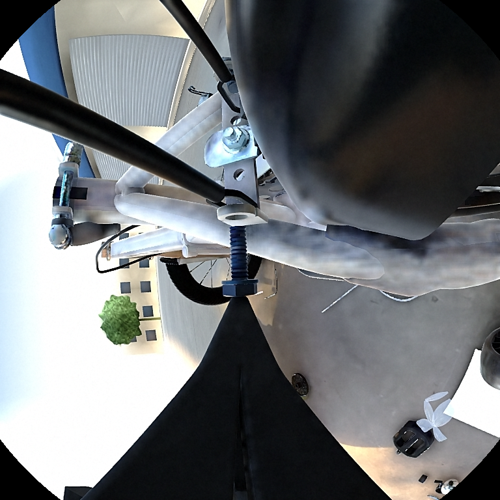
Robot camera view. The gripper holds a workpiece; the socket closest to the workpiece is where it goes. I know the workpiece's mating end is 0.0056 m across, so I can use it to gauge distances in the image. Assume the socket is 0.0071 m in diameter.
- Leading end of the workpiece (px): (237, 227)
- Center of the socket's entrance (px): (236, 217)
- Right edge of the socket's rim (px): (248, 216)
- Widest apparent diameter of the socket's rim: 23 px
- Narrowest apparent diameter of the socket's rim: 5 px
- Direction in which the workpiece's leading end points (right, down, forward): [-0.05, -0.99, 0.12]
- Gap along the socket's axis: 3 mm
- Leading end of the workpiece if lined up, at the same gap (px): (237, 225)
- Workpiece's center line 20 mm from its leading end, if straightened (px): (241, 289)
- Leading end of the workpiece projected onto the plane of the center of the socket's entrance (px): (237, 219)
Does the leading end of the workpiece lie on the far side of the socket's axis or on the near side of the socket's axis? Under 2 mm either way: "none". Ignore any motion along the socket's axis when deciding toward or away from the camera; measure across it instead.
Far side
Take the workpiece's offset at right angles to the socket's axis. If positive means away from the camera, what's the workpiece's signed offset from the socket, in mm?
+3 mm
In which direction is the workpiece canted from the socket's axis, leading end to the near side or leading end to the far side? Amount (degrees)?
Far side, 1°
